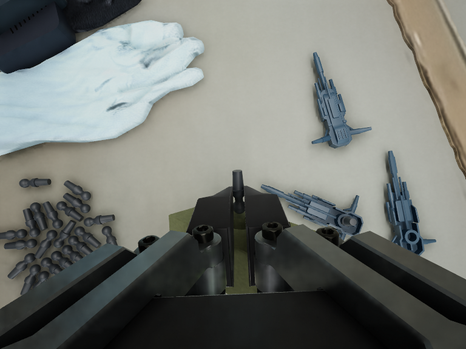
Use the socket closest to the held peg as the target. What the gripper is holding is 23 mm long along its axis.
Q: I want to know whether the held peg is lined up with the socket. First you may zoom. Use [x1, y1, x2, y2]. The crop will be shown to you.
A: [170, 140, 270, 240]
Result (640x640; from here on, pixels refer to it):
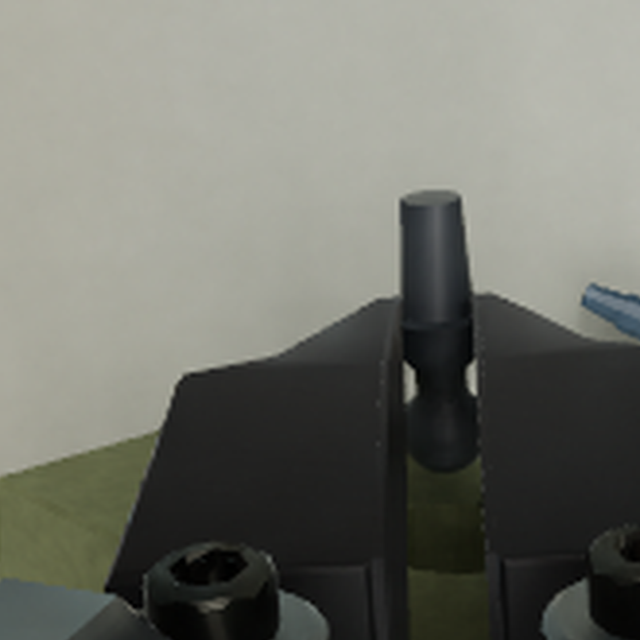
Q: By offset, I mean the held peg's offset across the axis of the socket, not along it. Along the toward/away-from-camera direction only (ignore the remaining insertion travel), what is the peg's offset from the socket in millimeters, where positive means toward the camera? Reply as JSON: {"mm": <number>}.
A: {"mm": -10}
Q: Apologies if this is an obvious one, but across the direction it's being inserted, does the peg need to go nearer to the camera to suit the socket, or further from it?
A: nearer
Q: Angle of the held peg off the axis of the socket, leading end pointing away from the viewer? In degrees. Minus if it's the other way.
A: 3
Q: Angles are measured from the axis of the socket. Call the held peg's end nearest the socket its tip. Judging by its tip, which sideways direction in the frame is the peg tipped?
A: Right
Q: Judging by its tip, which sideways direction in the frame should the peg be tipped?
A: Left
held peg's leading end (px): (446, 470)
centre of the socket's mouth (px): (457, 537)
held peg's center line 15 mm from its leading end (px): (436, 295)
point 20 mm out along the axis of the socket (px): (459, 282)
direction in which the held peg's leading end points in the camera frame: [0.06, 0.96, 0.27]
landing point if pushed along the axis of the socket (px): (446, 488)
